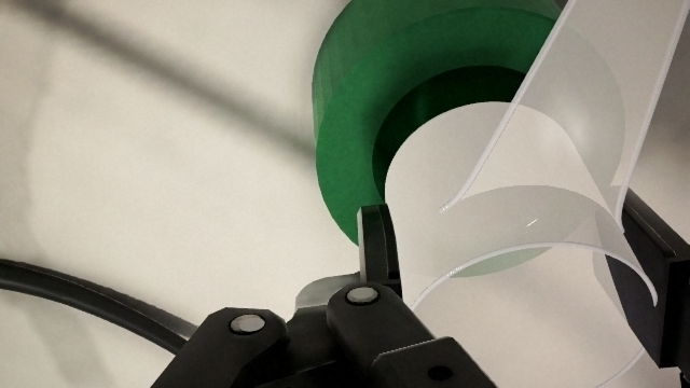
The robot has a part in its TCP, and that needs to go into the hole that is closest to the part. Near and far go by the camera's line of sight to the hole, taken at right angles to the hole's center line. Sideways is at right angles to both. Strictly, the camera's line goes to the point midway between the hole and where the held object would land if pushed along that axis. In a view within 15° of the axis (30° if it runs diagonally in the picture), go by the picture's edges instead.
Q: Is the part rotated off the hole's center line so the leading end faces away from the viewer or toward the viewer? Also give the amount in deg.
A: toward, 5.9°

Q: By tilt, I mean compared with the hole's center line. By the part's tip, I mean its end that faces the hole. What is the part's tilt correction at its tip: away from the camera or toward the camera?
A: The tip needs 5.9° away from the camera.

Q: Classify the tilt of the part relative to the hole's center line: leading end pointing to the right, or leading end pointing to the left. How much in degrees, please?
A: right, 3.1°

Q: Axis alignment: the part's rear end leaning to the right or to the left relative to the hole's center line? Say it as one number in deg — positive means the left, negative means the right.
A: 3.1

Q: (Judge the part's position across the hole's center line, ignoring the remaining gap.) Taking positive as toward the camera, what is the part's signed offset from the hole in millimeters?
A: -2.3 mm

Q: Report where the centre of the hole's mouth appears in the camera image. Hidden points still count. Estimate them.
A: [471, 157]

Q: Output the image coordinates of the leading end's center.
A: [478, 177]

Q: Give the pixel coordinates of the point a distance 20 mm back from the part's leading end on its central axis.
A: [496, 235]

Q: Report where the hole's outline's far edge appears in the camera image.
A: [500, 231]

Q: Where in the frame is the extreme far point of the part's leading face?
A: [503, 238]

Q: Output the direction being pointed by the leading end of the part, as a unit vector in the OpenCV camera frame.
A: [-0.05, -0.63, 0.77]

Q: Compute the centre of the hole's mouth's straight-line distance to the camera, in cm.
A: 18.5 cm

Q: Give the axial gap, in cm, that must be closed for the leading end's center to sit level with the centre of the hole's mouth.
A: 0.52 cm

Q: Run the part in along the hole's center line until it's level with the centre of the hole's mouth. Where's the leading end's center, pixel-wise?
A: [474, 165]

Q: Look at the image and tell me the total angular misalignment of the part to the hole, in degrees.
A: 6.6°
